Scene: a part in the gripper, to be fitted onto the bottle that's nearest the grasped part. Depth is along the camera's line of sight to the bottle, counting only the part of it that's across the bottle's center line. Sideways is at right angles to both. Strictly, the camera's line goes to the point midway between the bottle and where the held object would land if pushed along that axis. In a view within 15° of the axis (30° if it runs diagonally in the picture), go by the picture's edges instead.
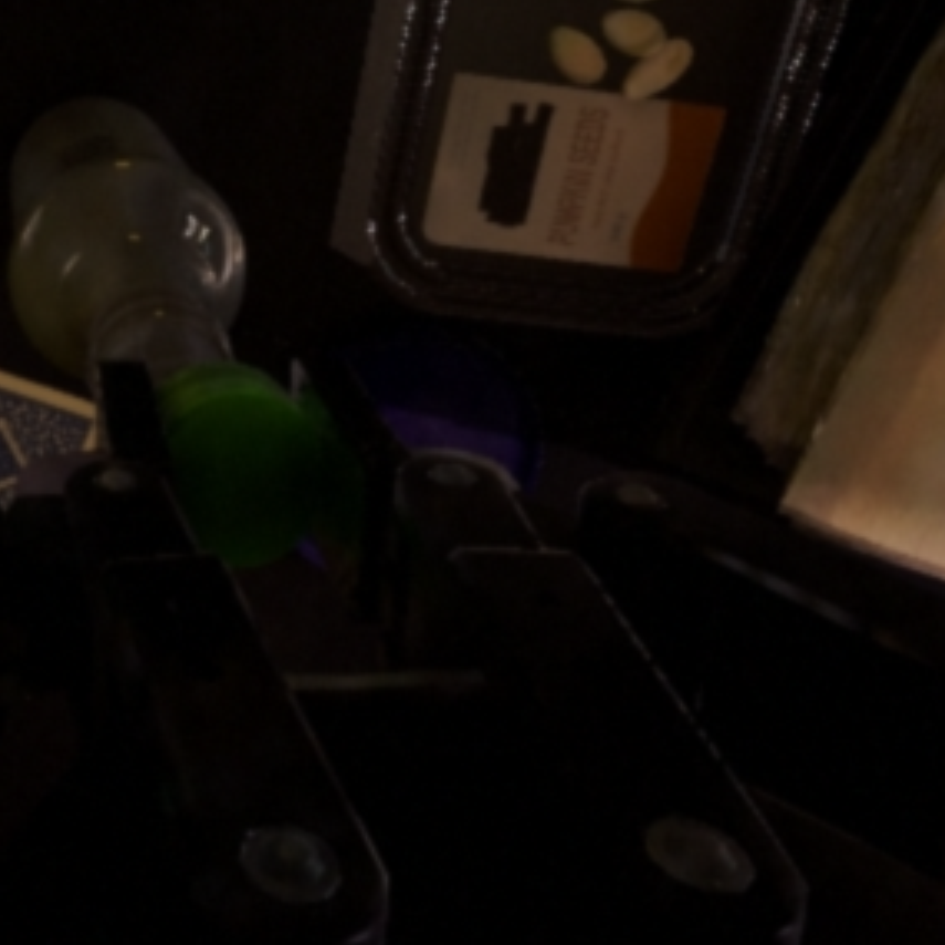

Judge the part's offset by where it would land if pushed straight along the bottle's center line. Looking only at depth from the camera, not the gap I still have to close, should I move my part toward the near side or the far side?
Toward the near side.
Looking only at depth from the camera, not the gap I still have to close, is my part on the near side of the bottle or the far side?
It's on the far side.
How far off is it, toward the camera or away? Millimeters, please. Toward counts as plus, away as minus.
-4.2 mm
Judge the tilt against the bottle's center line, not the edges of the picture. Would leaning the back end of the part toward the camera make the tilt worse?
Yes
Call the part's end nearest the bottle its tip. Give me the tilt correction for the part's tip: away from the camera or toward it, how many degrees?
Toward the camera, 8.1°
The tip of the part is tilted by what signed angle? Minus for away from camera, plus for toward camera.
-8.1°
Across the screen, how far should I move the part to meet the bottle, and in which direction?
4.3 mm to the left
